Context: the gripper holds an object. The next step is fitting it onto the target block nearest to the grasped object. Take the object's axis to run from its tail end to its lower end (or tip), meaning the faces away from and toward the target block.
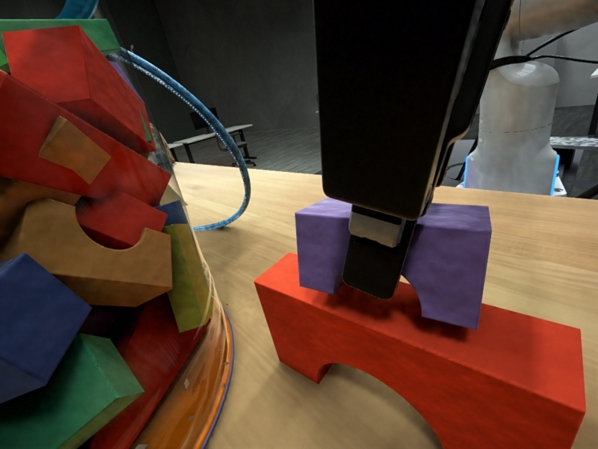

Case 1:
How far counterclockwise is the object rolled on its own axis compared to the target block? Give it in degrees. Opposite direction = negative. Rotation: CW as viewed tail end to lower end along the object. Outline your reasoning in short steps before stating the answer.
Across its lower end, its midline runs from (316, 271) to (477, 305)
Matched to the target block, that would run from (321, 267) to (476, 311)
So it's rolled about 9° counterclockwise
So: +9
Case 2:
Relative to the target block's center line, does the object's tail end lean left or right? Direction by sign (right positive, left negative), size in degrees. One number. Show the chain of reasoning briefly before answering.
Lower end at (385, 285)
20 mm back along its center line: (386, 246)
If it were straight, that would be at (382, 250)
The difference has a component of 4.4 px right
At about 2.31 px/mm, that's 4.4 / 2.31 = 1.9 mm
Its tail end leans asin(1.9 / 20) = 5° that way, so its lower end points left
So: +5
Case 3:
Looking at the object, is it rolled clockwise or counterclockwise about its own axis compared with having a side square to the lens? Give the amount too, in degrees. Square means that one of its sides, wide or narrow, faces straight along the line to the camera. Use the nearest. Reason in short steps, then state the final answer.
Across its lower end, its midline runs from (316, 271) to (477, 305)
Square to the camera, that would run from (310, 278) to (474, 294)
So it's rolled about 14° clockwise
So: 14° clockwise
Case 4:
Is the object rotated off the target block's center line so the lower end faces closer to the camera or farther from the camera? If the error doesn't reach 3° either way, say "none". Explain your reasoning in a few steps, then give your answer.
If it were straight, the object would be seen about 51° from end-on
It's seen about 61° from end-on
Its tail end leans 61 - 51 = 10° farther from the camera, so its lower end points closer to the camera
So: Closer
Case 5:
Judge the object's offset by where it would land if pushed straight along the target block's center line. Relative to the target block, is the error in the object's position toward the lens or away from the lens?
Toward the lens
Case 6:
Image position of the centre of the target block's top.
(376, 299)
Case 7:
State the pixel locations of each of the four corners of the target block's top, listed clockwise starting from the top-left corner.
(252, 281), (289, 251), (581, 327), (588, 415)
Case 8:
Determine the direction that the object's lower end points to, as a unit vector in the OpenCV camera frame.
[0.06, 0.96, 0.28]
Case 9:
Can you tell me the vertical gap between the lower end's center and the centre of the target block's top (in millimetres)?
10.4
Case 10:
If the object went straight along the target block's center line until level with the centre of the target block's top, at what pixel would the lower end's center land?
(386, 302)
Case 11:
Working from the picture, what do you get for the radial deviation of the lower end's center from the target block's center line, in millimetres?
5.4
